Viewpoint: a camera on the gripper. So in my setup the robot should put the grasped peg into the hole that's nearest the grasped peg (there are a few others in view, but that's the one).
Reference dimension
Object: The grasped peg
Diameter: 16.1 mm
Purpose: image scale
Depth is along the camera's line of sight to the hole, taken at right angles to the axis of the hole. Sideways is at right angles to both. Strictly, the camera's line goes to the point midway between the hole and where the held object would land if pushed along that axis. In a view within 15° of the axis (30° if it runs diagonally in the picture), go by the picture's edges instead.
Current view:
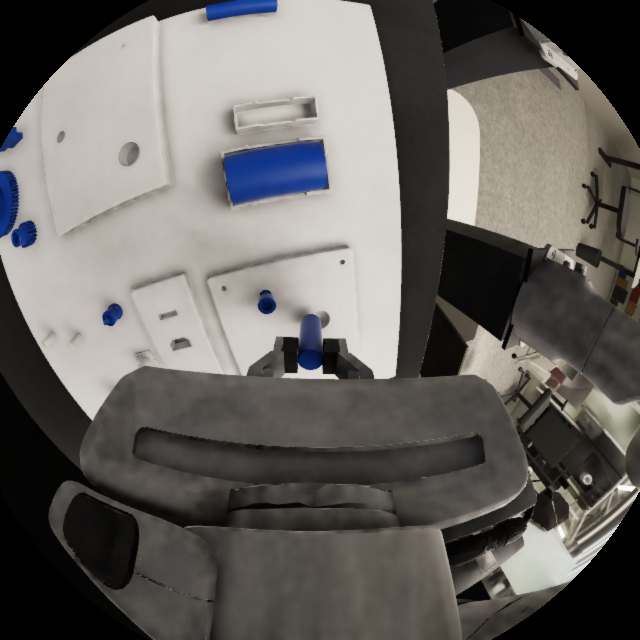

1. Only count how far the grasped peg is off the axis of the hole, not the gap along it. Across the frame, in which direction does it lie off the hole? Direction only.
left

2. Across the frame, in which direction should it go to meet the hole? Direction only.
right

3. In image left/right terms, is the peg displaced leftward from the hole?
Yes

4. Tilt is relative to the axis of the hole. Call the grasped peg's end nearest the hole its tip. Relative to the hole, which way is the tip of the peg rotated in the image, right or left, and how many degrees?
Right, 11 degrees

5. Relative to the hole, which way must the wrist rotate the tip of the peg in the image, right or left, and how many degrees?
Left, 11 degrees

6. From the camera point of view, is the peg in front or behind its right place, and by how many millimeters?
In front, 5.9 mm

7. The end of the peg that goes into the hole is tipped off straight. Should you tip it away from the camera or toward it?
toward

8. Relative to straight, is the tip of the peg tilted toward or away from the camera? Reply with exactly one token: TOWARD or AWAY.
AWAY
